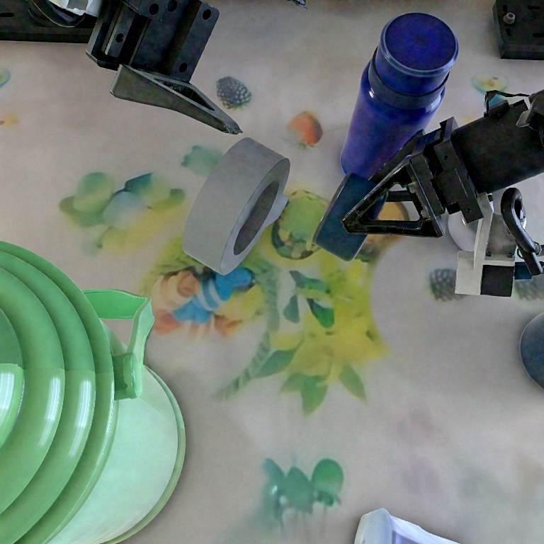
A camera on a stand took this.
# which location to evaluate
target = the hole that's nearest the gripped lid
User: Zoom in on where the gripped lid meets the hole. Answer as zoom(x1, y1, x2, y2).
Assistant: zoom(180, 10, 470, 300)
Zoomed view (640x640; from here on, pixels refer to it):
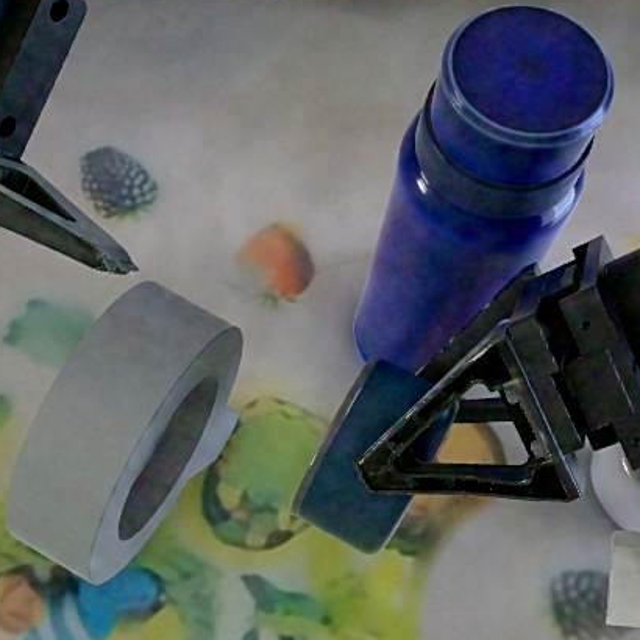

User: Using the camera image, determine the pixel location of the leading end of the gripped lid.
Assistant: (330, 433)

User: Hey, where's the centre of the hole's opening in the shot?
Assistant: (168, 459)

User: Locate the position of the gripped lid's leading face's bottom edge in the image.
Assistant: (287, 512)

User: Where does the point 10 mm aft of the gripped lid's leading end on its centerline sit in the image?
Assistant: (352, 445)

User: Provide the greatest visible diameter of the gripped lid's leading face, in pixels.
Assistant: 181

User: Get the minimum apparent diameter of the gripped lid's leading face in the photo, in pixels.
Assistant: 10

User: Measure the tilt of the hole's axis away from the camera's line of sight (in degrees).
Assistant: 78

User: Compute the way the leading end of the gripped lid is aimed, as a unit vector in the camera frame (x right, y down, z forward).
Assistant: [-0.87, -0.48, 0.09]

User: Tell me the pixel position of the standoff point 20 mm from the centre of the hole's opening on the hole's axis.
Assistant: (211, 483)

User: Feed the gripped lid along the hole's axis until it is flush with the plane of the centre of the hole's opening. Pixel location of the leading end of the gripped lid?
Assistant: (221, 372)

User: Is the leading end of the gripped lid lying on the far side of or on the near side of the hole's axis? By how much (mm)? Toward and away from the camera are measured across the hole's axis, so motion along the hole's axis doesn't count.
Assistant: Unclear from this view: somewhere between 2.0 mm to the far side and 15.0 mm to the far side. I'd look again from closer, or from another side.

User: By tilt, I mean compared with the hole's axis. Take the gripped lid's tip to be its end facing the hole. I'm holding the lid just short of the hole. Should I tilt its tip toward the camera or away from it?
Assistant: Away from the camera.

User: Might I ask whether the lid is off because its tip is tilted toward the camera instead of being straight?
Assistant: Yes

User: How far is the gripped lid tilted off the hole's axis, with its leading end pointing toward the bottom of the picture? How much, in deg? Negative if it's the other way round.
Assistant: 1

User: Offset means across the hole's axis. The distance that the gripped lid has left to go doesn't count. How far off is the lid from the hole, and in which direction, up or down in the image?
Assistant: 40.4 mm up
